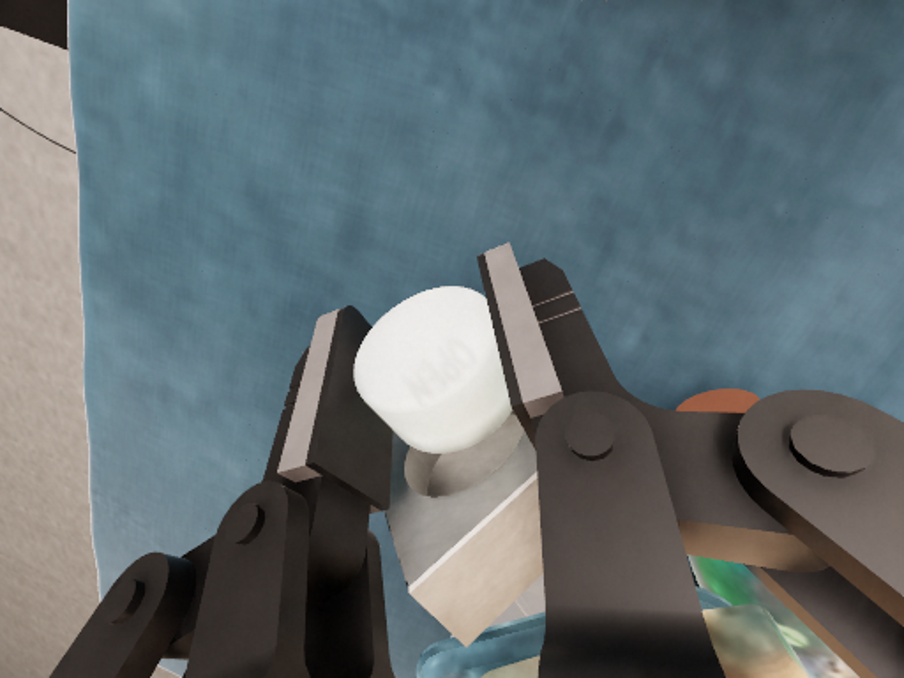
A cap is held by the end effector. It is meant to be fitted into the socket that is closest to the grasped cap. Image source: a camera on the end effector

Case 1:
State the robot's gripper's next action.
Swing the cap's back end 20 deg farther from the camera, pivoting on its leading end. Move the cap 5 mm left. Then guide it straight in.
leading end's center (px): x=453, y=387
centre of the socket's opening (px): x=462, y=435
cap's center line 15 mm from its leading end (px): x=423, y=343
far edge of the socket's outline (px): x=443, y=406
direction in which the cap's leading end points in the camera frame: [0.40, 0.64, 0.66]
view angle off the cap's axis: 42 deg
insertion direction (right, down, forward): [0.52, 0.77, 0.36]
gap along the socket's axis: 11 mm
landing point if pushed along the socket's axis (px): x=478, y=422
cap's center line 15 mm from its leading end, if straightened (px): x=415, y=333
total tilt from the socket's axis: 20 deg
